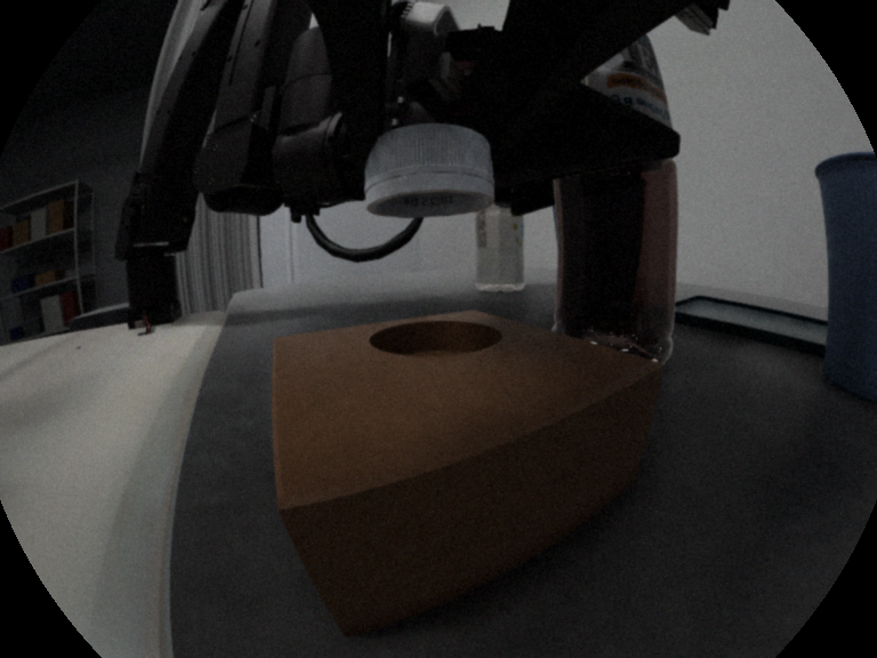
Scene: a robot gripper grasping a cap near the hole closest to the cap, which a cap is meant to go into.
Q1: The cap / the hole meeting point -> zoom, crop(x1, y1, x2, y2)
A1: crop(270, 80, 570, 380)
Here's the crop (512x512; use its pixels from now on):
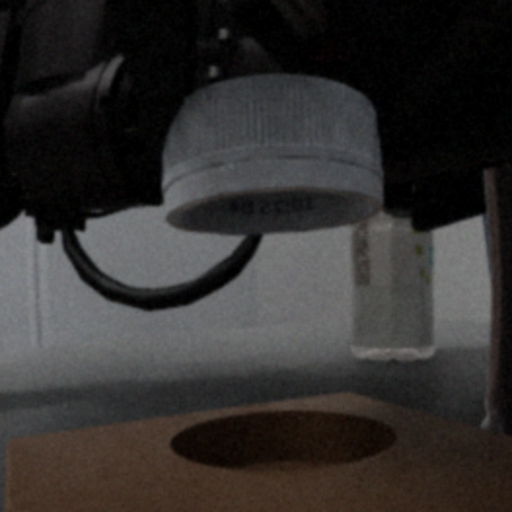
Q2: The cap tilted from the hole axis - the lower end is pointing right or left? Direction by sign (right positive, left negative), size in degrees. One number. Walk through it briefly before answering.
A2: Lower end at (274, 215)
10 mm back along its center line: (270, 148)
If it were straight, that would be at (272, 147)
The difference has a component of 1.7 px left
At about 7.2 px/mm, that's 1.7 / 7.2 = 0.2 mm
Its top leans asin(0.2 / 10) = 1° that way, so its lower end points right
=> 1
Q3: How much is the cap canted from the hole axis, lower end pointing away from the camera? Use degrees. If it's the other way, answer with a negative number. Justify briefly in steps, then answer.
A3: Lower end at (274, 215)
10 mm back along its center line: (270, 148)
If it were straight, that would be at (272, 147)
The difference has a component of 1.3 px farther from the camera
At about 1.79 px/mm, that's 1.3 / 1.79 = 0.7 mm
Its top leans asin(0.7 / 10) = 4° that way, so its lower end points closer to the camera
=> -4
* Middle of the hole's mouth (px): (283, 434)
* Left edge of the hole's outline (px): (172, 438)
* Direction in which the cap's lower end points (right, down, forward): [0.06, 0.98, 0.17]
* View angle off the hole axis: 75 degrees
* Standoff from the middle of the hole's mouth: 31.1 mm
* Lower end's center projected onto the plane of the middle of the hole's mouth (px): (282, 435)
